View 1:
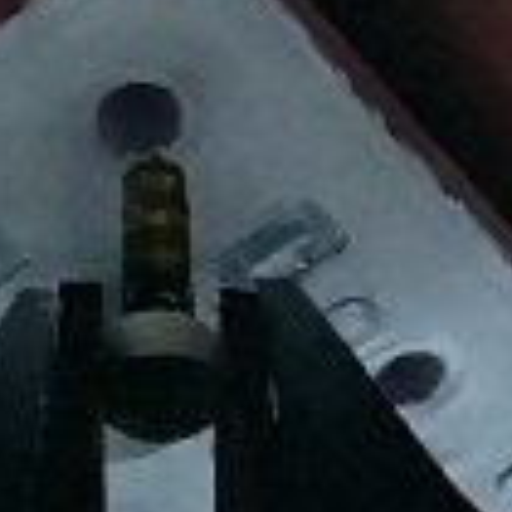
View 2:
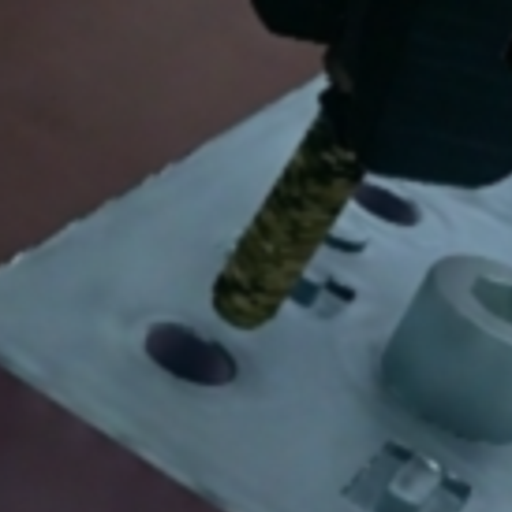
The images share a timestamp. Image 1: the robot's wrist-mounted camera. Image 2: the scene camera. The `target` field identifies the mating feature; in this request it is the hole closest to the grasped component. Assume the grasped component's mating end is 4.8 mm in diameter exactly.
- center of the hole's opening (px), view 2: (189, 353)
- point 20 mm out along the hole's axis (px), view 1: (174, 286)
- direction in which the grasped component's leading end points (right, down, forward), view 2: [-0.41, 0.66, 0.63]
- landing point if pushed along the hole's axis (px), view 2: (216, 349)
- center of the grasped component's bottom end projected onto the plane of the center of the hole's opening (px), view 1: (147, 148)
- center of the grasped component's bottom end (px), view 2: (235, 313)

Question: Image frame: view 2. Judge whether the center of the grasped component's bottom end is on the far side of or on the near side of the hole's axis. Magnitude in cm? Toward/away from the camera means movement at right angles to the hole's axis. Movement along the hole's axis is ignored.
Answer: 0.23 cm to the far side

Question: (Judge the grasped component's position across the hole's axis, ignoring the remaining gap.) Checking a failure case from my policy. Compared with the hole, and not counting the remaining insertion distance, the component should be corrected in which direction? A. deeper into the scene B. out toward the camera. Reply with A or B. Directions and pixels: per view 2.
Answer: B

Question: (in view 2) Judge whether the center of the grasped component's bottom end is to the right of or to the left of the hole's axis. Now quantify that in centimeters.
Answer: 0.16 cm right

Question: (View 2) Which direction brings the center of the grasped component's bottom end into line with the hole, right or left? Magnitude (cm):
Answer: 0.16 cm left
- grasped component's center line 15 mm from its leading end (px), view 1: (157, 302)
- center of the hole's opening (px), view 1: (138, 120)
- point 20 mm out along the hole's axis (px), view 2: (308, 112)

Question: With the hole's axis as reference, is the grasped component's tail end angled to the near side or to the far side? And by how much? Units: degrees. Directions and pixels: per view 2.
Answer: 4° to the near side
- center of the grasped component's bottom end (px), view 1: (153, 172)

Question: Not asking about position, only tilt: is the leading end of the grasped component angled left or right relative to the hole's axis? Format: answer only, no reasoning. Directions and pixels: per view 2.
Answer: left

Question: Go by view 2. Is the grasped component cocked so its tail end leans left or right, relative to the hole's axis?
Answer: right
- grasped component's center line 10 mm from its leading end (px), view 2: (302, 206)

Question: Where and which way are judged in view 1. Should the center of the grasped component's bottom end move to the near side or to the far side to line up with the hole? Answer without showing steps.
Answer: near side
